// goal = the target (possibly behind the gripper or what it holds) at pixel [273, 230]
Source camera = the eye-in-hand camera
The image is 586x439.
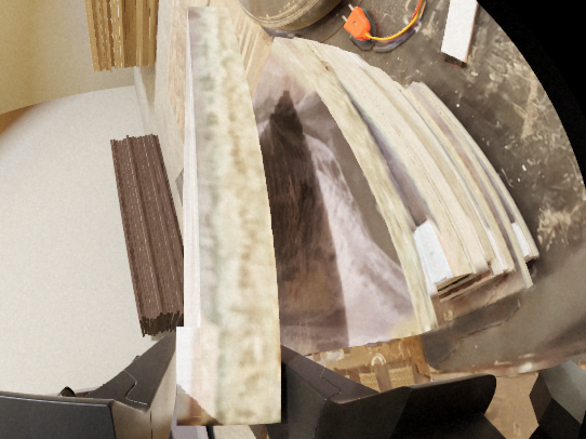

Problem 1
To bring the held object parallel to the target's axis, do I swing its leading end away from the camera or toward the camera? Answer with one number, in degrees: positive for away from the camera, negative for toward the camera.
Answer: 9
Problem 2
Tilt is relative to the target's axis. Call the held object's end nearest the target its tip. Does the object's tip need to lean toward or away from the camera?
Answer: It needs to lean away from the camera.
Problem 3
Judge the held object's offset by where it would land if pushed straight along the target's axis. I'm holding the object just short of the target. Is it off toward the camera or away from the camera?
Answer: It's off toward the camera.
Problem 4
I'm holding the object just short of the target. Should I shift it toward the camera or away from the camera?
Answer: I should shift it away from the camera.
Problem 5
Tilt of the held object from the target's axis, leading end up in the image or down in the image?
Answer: down
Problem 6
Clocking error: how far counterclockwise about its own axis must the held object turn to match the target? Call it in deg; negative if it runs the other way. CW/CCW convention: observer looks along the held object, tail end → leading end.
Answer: 1
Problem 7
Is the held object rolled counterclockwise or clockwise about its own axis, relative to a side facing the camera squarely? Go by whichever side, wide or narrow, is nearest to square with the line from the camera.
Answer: counterclockwise
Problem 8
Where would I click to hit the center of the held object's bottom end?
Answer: (219, 238)
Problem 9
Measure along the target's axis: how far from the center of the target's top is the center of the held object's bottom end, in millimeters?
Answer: 50 mm
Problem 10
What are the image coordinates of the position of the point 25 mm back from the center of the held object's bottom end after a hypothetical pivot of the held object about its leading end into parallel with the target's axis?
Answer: (180, 243)
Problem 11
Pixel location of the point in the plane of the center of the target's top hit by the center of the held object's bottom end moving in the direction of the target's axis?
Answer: (287, 230)
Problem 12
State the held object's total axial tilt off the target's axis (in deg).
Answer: 12 degrees
